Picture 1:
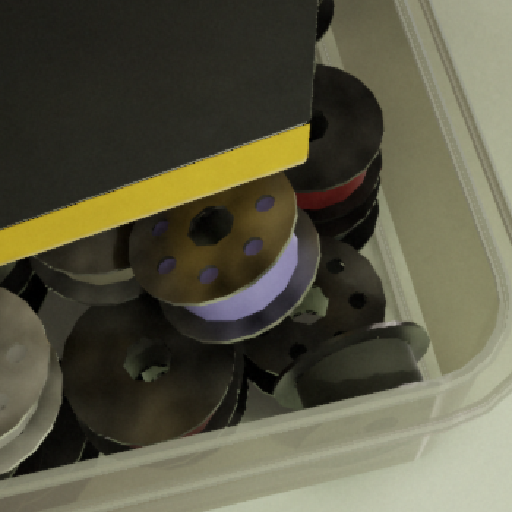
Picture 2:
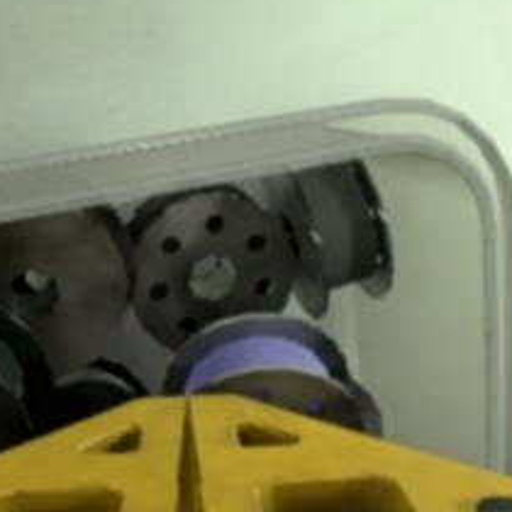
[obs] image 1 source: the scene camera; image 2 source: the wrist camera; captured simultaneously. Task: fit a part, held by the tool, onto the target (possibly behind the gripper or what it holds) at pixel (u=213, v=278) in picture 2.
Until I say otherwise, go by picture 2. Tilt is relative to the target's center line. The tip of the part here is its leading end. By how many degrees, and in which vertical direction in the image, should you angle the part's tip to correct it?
17° down

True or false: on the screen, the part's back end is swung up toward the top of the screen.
False

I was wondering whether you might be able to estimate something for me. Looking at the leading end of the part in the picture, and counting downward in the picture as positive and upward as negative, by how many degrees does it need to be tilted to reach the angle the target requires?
+17°

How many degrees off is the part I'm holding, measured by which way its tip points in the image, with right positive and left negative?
9°

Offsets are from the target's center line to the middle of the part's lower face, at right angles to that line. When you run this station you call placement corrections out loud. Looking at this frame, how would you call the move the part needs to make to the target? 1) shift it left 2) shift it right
1

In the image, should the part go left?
Yes

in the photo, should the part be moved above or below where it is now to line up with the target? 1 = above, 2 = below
1
